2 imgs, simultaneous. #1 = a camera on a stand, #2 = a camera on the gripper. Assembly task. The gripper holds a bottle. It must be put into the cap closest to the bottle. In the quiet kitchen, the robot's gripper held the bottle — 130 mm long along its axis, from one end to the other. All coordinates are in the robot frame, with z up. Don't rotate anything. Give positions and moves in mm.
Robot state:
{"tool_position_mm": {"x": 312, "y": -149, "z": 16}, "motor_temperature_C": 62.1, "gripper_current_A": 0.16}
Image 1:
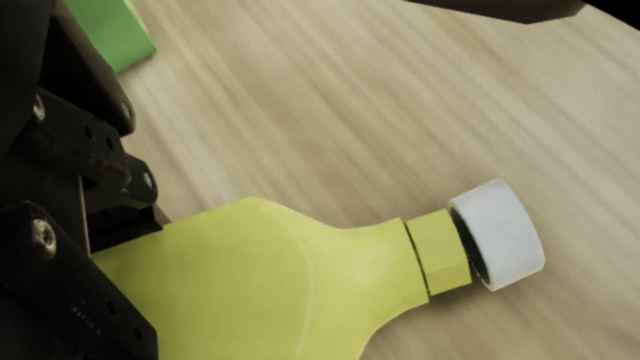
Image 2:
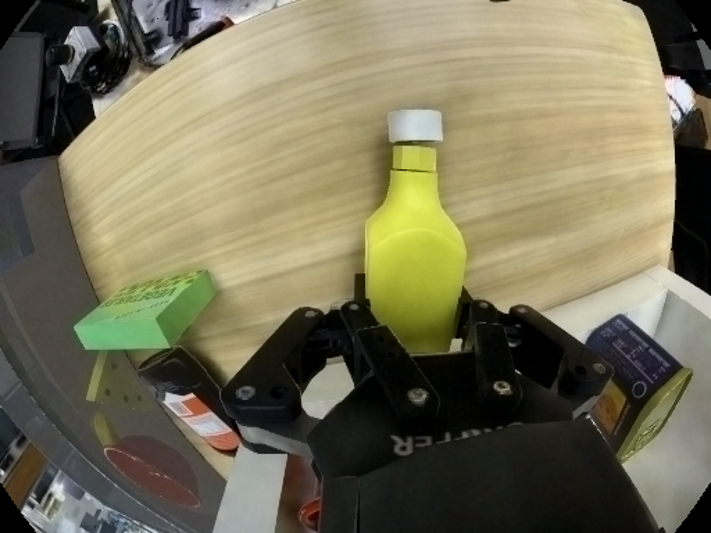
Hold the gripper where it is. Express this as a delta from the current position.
{"x": 0, "y": 0, "z": 0}
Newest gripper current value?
0.16 A
